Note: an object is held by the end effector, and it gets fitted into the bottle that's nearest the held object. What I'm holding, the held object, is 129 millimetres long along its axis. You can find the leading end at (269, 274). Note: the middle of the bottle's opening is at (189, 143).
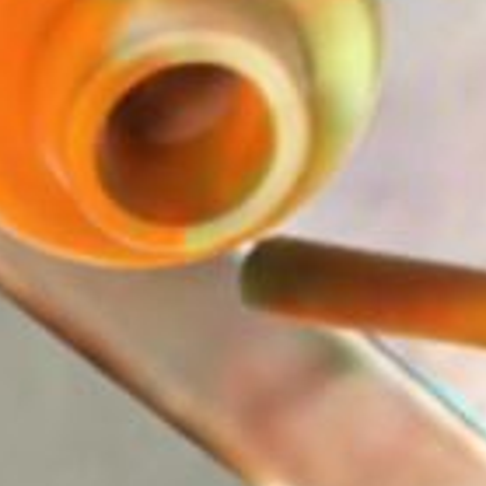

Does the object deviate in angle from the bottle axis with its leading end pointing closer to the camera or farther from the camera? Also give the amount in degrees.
farther, 3°
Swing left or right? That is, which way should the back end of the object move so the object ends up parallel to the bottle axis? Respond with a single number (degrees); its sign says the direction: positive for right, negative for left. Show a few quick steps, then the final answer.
Leading end at (269, 274)
20 mm back along its center line: (420, 318)
If it were straight, that would be at (309, 388)
The difference has a component of 128.7 px right
At about 13.8 px/mm, that's 128.7 / 13.8 = 9.3 mm
Its back end leans asin(9.3 / 20) = 28° that way, so its leading end points left
Answer: -28
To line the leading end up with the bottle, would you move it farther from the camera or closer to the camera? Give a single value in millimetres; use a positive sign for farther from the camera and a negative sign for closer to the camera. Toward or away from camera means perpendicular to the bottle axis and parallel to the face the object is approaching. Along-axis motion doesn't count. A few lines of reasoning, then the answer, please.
Leading end at (269, 274), bottle at (189, 143)
Gap along the axis ≈ 11.7 mm
Pushed straight in, it lands at (249, 216)
Its miss has a component of 88.9 px farther from the camera
Scale that way ≈ 10.5 px/mm
Offset = 88.9 / 10.5 = 8.5 mm
Answer: -8.5
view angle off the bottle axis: 24°
